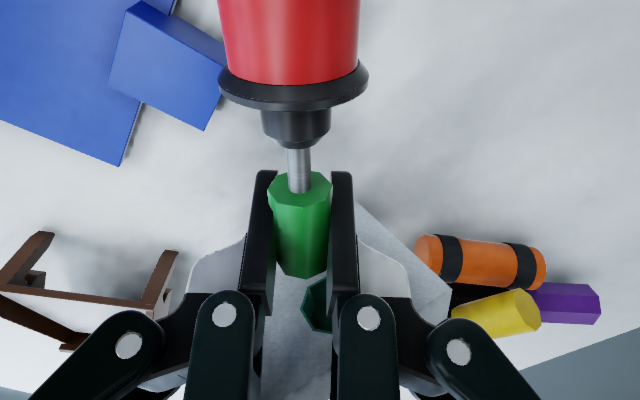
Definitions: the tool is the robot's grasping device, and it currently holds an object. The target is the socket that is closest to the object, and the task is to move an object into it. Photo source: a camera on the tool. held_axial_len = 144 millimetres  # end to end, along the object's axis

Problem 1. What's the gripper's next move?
Swing the object's tail end 7.8° to the left, pivoting on its leading end. Shift the object 6.4 mm to the right and 7.0 mm nearer to the camera. Then slide it straight in.
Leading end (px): (303, 258)
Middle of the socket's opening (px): (334, 302)
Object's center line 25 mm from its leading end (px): (300, 195)
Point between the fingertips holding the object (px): (304, 188)
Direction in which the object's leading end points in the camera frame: [0.01, 0.78, 0.63]
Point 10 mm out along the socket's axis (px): (331, 285)
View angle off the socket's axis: 32.9°
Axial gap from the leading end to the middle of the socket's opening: 17.3 mm
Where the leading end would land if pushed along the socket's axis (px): (312, 290)
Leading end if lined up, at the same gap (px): (328, 270)
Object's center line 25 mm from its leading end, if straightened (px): (287, 197)
